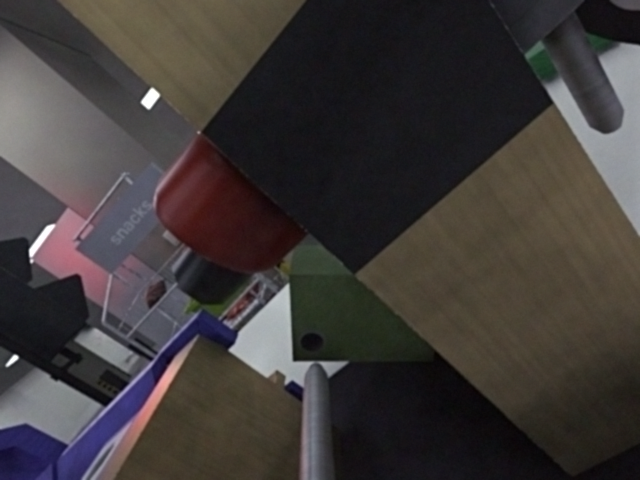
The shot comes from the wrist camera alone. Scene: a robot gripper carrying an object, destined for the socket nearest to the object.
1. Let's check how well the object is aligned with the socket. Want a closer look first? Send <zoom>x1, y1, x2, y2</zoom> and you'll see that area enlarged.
<zoom>180, 260, 400, 480</zoom>
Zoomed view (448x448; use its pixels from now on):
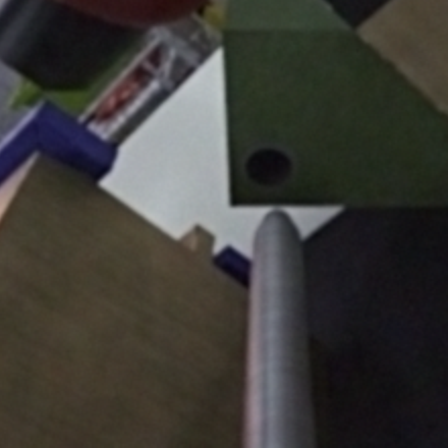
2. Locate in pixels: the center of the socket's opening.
(268,167)
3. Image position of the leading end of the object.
(276,220)
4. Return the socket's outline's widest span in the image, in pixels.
47
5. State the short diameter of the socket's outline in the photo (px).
38
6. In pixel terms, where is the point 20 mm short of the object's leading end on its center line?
(278,313)
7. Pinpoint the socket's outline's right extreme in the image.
(292,167)
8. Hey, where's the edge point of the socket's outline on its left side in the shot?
(245,167)
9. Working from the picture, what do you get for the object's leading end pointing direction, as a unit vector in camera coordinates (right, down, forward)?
[-0.02, -0.21, 0.98]
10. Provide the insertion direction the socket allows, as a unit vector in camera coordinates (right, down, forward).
[-0.01, -0.35, 0.94]
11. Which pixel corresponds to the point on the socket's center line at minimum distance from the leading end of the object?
(266,246)
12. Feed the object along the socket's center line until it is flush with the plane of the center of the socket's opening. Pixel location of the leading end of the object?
(277,144)
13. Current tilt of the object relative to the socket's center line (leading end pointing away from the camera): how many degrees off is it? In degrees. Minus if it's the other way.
9
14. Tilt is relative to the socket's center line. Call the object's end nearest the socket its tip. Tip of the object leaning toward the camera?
No
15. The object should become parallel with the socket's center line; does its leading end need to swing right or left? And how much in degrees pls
1 degree right
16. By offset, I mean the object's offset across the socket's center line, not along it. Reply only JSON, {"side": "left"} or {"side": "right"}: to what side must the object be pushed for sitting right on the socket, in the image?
{"side": "left"}
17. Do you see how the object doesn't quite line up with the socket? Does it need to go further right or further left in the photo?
It needs to go further left.
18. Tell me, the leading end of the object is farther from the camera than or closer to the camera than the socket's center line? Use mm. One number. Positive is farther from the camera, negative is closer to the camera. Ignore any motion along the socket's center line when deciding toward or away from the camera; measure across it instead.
-6.0
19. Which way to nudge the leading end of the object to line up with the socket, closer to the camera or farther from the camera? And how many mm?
6.0 mm farther
